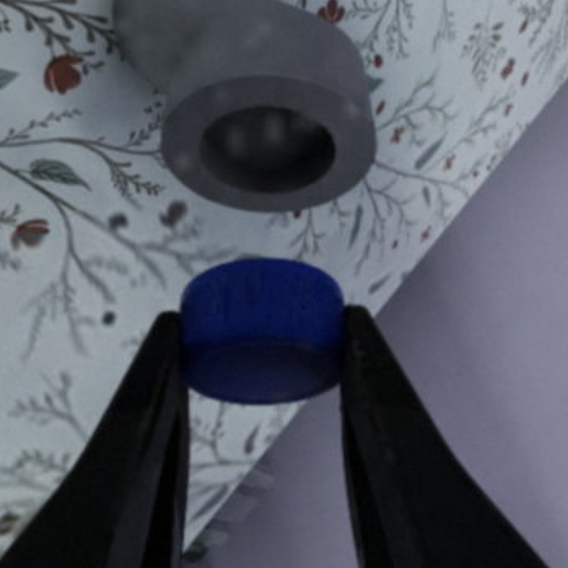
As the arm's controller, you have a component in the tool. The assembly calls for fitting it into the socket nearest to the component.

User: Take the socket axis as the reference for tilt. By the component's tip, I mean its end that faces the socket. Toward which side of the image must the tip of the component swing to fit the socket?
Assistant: Right
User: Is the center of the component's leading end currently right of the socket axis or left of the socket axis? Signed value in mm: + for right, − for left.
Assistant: 0
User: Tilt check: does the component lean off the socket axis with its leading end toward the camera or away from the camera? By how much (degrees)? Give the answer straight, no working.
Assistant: 5° away
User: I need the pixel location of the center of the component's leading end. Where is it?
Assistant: [261, 303]
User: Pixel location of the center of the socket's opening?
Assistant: [266, 153]
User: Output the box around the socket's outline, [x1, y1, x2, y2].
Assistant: [198, 106, 335, 193]
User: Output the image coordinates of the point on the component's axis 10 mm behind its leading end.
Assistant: [263, 359]
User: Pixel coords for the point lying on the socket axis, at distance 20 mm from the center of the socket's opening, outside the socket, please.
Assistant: [264, 230]
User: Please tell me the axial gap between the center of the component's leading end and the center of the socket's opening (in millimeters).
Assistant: 35
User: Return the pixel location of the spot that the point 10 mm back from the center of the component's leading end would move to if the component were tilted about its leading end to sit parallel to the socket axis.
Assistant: [259, 361]
